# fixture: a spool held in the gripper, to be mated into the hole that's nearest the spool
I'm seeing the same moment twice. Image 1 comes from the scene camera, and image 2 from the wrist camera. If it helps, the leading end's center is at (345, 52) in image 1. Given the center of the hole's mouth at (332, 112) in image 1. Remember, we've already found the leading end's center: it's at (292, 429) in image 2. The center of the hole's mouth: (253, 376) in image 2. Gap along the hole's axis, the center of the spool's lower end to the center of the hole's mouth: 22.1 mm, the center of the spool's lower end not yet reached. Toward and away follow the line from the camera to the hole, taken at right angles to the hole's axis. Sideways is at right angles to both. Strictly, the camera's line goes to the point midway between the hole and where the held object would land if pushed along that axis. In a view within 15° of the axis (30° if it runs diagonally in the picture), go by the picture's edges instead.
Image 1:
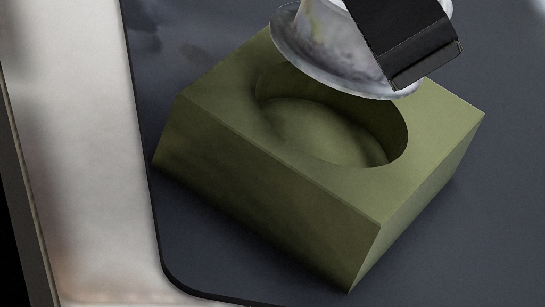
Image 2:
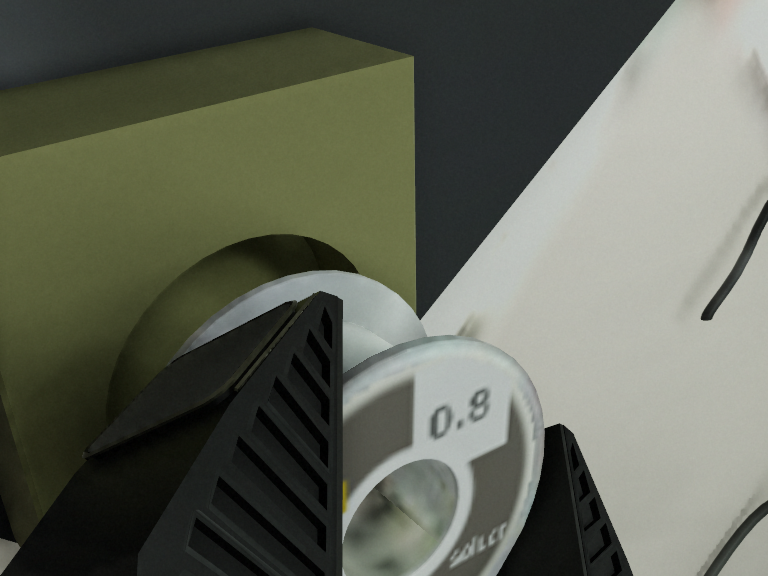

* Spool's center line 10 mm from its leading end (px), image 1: (355, 29)
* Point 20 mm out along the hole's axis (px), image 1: (351, 69)
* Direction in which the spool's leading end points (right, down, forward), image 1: [-0.32, 0.77, 0.56]
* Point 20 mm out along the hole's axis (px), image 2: (314, 427)
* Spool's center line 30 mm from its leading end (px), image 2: (404, 525)
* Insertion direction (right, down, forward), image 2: [-0.63, -0.37, 0.68]
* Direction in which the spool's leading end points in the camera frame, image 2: [-0.61, -0.33, 0.72]
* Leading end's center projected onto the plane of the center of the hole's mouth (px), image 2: (226, 372)
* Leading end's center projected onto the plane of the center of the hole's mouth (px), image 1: (324, 100)

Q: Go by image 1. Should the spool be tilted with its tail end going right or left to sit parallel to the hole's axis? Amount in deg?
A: Right, 0.8°

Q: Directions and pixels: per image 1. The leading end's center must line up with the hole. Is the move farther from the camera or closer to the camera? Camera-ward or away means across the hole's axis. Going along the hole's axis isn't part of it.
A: Closer

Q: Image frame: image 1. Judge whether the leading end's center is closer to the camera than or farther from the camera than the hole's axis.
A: Farther

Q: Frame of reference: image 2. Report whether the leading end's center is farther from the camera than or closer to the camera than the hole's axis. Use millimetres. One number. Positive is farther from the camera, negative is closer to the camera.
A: -6.0

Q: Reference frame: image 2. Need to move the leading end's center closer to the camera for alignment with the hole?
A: No

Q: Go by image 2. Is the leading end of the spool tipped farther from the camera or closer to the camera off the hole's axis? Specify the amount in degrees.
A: Farther, 3.3°

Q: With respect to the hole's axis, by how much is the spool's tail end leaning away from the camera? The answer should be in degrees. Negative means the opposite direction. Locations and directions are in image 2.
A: -3.3
